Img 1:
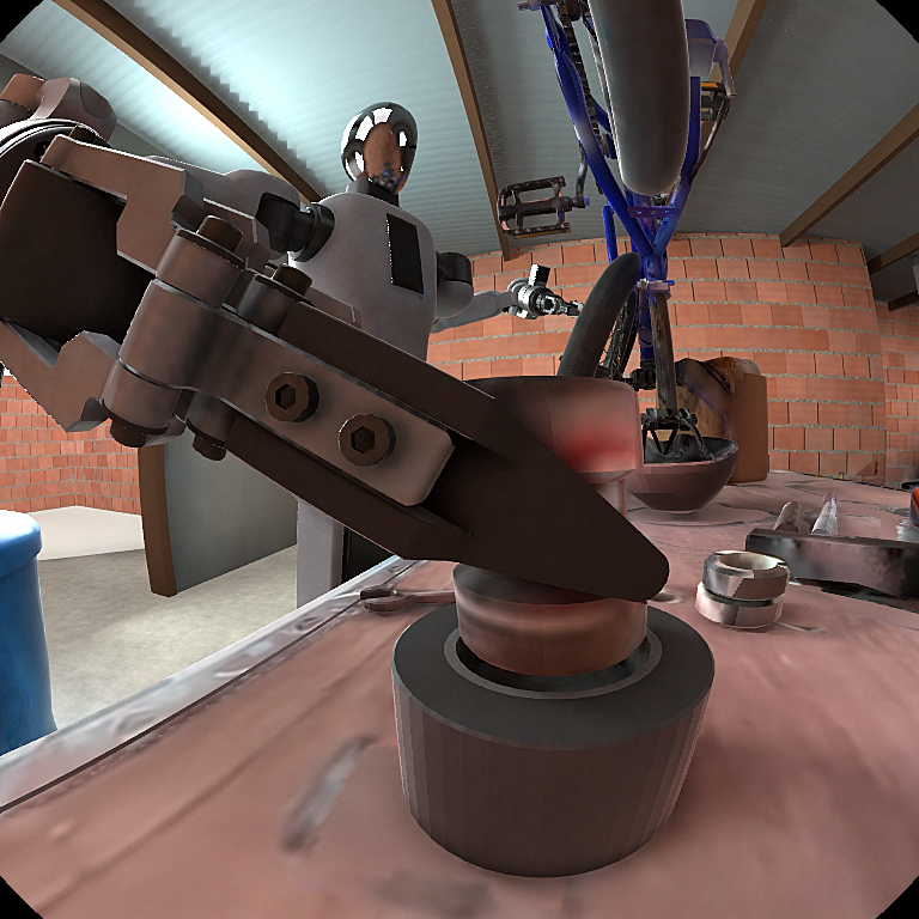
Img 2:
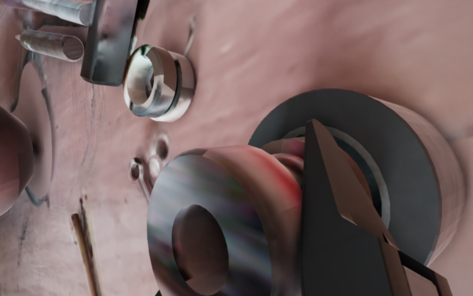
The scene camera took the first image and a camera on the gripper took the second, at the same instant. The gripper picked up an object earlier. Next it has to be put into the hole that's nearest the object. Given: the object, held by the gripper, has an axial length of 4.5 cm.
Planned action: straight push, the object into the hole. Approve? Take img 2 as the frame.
Yes. It's lined up and straight, so slide it straight in.
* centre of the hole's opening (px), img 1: (554, 643)
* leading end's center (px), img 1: (553, 632)
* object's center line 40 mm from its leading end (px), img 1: (557, 415)
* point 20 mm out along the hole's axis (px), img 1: (559, 542)
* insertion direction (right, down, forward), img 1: [0.01, 1.00, 0.04]
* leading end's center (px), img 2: (313, 198)
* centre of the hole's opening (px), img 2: (317, 196)
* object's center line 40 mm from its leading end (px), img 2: (210, 222)
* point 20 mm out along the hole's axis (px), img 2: (276, 205)
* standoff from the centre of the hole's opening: 2.2 mm
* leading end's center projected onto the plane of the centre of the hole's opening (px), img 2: (317, 197)
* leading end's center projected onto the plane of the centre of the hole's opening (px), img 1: (552, 643)
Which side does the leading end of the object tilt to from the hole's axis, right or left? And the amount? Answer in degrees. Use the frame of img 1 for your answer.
0°
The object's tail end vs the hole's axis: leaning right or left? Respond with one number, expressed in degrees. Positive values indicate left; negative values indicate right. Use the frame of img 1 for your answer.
0
